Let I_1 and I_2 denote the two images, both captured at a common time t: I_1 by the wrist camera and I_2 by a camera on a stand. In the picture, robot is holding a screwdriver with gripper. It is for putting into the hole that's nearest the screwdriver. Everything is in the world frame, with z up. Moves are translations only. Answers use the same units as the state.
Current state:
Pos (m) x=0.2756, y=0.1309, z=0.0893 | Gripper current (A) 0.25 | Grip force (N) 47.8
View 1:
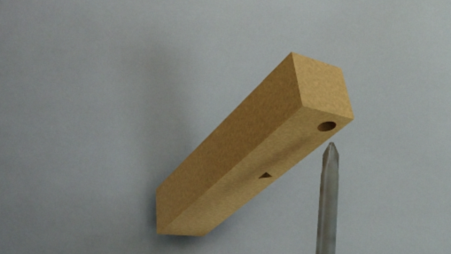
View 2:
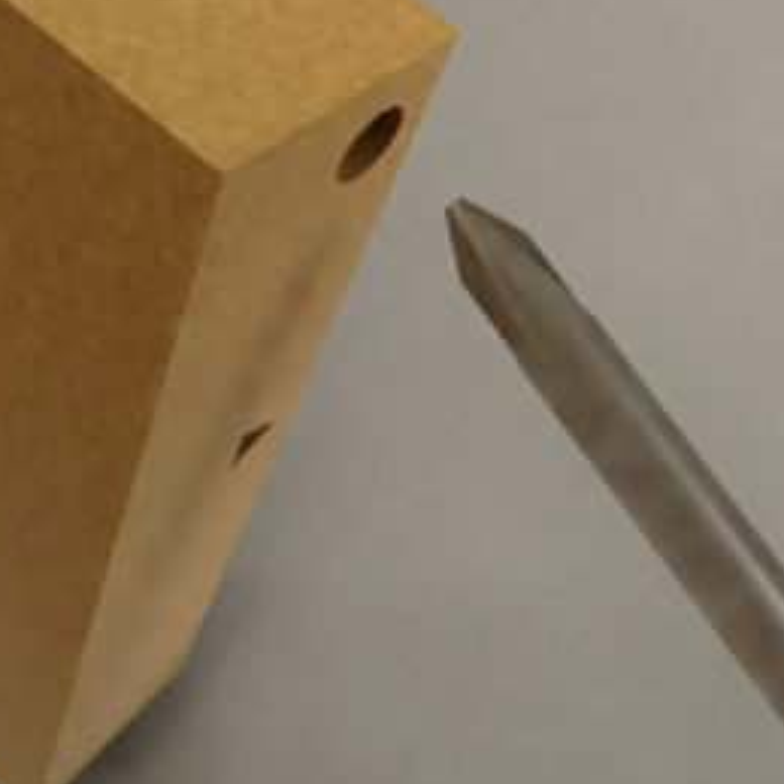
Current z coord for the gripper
0.0893
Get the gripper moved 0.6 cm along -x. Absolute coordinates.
x=0.2696, y=0.1309, z=0.0893
